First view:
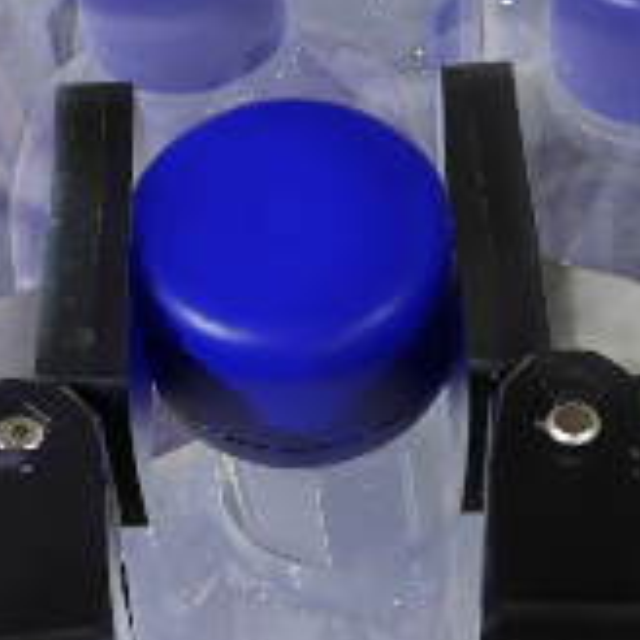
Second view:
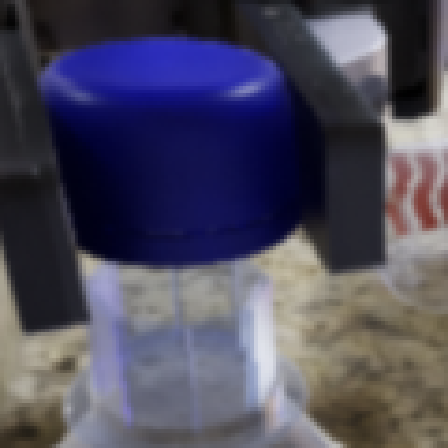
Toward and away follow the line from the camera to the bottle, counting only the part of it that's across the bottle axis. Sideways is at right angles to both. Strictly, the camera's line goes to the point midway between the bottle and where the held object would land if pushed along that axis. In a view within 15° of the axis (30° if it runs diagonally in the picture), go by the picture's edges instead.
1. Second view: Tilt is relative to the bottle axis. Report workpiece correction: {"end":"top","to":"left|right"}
{"end":"top","to":"right"}
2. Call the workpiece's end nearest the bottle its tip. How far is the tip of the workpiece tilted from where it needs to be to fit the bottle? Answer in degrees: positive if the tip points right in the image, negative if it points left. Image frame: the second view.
+2°
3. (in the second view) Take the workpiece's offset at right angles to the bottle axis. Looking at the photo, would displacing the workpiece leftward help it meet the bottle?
Yes
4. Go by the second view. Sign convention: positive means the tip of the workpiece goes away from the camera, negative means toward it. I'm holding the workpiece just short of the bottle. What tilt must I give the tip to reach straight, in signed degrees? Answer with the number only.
5
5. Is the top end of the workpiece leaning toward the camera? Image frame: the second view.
No
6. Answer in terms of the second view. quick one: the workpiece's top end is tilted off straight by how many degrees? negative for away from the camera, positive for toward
-5°
